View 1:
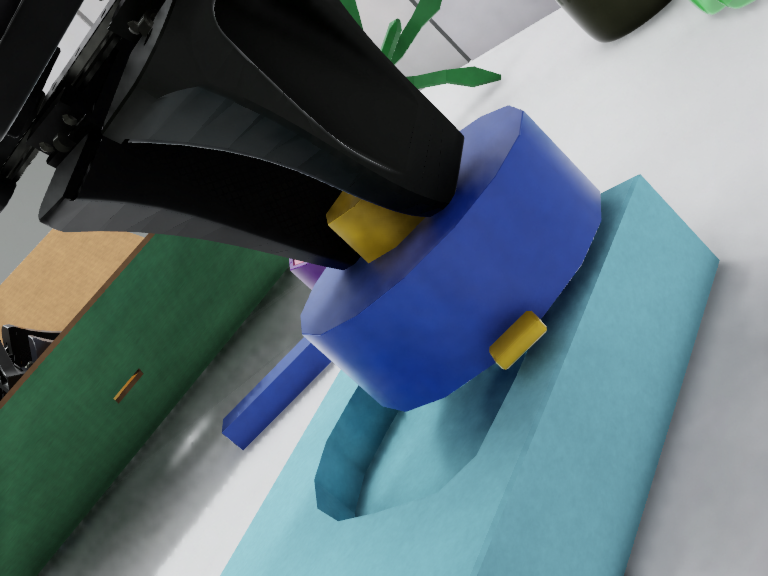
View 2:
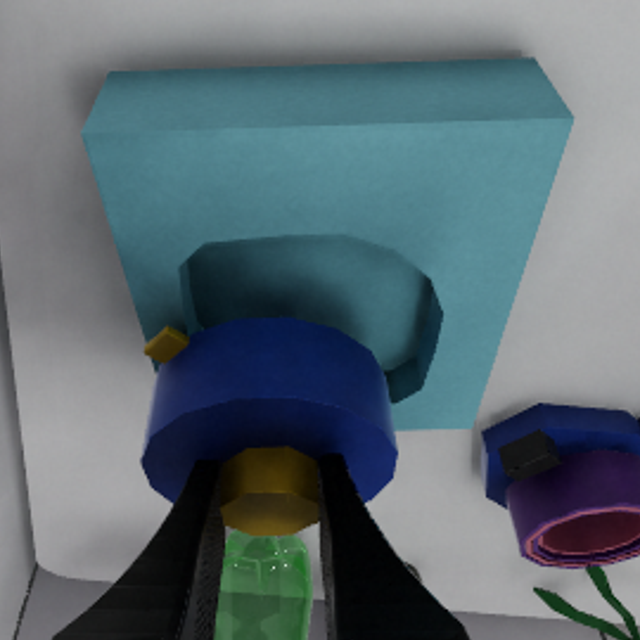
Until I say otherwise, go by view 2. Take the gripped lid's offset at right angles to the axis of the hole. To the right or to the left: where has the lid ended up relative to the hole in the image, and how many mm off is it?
To the left, 13.0 mm
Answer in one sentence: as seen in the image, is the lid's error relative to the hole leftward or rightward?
Its error is leftward.
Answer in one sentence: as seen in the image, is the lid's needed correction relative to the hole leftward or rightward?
Its needed correction is rightward.
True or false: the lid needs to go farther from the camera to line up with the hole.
False
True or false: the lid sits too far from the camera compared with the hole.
True
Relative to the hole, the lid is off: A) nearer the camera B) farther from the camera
B
